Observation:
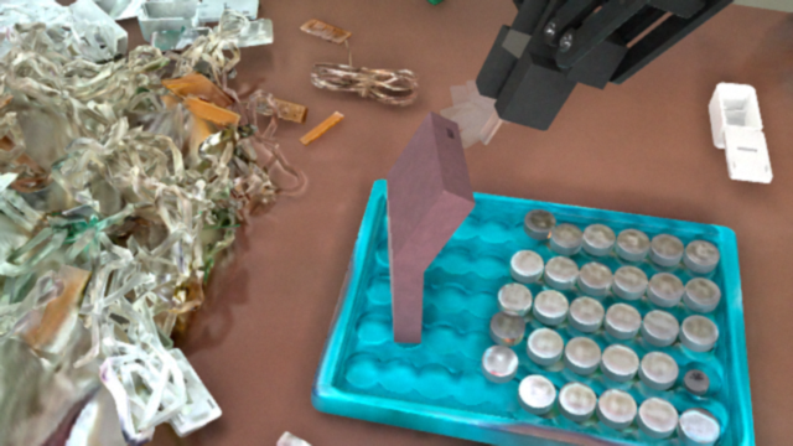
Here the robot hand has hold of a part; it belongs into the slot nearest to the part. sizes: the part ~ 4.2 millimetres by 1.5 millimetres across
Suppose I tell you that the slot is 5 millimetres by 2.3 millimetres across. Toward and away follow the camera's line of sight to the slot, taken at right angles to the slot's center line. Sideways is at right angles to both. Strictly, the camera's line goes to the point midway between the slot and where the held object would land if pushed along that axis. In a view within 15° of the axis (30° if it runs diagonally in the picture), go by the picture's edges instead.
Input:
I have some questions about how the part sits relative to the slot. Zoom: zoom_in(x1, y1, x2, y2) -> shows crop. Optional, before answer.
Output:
zoom_in(410, 90, 540, 220)
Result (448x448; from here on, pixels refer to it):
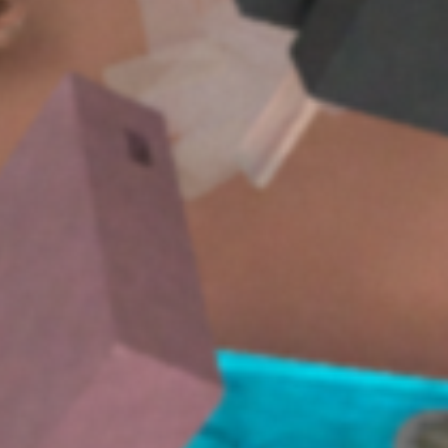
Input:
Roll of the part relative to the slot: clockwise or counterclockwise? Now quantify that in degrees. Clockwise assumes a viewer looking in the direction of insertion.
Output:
Unclear from this view: somewhere between 8° clockwise and 32° counterclockwise. I'd look again from closer, or from another side.
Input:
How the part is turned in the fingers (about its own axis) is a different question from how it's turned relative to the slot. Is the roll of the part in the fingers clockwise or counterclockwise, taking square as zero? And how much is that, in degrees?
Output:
Unclear from this view: probably between 4° counterclockwise and 45° counterclockwise. I'd look again from closer, or from another side.
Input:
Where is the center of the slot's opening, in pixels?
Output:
(138, 148)
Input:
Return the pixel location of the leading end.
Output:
(248, 172)
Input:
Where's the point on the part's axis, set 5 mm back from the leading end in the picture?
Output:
(279, 127)
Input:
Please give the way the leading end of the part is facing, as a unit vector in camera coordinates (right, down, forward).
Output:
[-0.45, 0.71, 0.54]
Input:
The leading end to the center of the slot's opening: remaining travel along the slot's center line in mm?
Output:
3.8 mm
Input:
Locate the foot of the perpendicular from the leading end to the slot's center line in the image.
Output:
(162, 114)
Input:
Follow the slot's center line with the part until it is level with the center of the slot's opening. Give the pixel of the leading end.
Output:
(224, 206)
